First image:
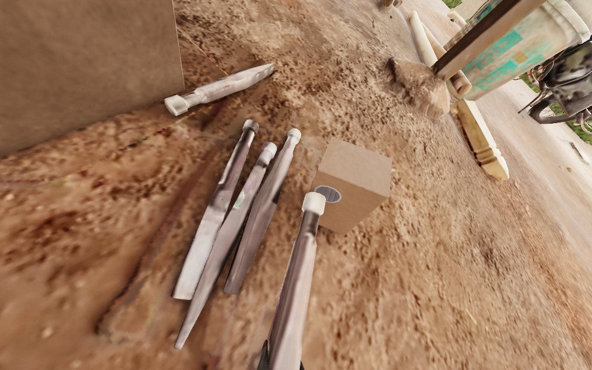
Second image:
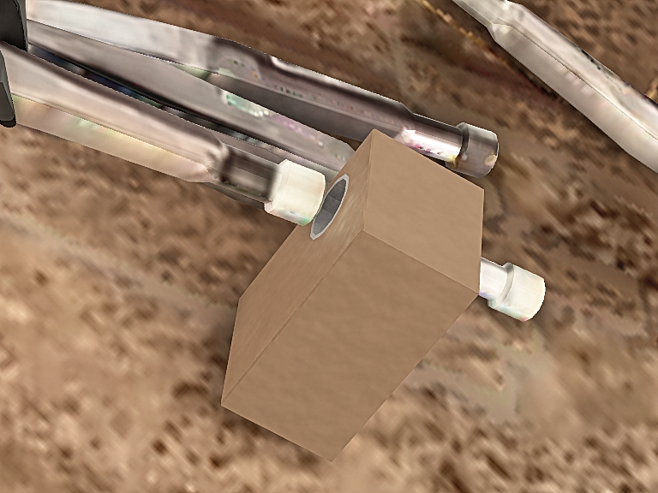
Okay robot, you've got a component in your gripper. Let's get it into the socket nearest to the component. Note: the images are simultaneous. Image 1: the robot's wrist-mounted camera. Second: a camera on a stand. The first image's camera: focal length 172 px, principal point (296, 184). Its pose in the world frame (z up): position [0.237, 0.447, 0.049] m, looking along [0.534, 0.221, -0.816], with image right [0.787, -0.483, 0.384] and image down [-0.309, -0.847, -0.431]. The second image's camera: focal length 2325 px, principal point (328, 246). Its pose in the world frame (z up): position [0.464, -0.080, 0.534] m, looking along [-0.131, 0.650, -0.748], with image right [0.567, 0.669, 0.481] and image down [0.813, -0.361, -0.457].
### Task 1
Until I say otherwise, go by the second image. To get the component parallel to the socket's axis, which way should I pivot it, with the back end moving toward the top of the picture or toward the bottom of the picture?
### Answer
Up

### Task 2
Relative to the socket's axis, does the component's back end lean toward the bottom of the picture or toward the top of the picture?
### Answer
Down

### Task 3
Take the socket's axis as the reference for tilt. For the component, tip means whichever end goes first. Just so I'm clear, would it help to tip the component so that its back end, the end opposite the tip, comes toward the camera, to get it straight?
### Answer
No

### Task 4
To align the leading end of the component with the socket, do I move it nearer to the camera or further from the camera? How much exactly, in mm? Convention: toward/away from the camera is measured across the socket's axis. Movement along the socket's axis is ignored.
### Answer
Nearer, 11.7 mm

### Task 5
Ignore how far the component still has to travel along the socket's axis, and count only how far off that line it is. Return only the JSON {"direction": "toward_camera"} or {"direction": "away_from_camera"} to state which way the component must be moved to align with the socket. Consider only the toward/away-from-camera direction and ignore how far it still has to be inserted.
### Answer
{"direction": "toward_camera"}

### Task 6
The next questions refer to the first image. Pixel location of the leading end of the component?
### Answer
(315, 196)

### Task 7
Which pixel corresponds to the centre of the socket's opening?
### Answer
(327, 194)

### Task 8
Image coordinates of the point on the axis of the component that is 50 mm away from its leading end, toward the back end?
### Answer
(304, 247)

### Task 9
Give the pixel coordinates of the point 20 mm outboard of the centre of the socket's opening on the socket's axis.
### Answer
(321, 212)

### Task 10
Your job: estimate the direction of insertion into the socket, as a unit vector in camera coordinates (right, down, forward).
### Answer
[0.37, -0.74, 0.56]

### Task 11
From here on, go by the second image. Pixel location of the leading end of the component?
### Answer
(316, 201)

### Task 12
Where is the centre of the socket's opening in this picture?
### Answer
(329, 206)

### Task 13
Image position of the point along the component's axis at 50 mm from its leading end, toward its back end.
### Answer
(191, 153)

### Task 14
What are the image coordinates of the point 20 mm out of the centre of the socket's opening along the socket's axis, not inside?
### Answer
(281, 180)

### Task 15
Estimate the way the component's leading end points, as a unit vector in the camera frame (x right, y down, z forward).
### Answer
[0.88, 0.33, 0.34]

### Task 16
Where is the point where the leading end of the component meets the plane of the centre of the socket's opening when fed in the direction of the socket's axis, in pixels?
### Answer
(321, 204)

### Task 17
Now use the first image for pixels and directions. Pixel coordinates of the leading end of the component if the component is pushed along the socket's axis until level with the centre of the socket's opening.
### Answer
(316, 194)

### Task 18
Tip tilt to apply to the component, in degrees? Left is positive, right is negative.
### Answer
-8°
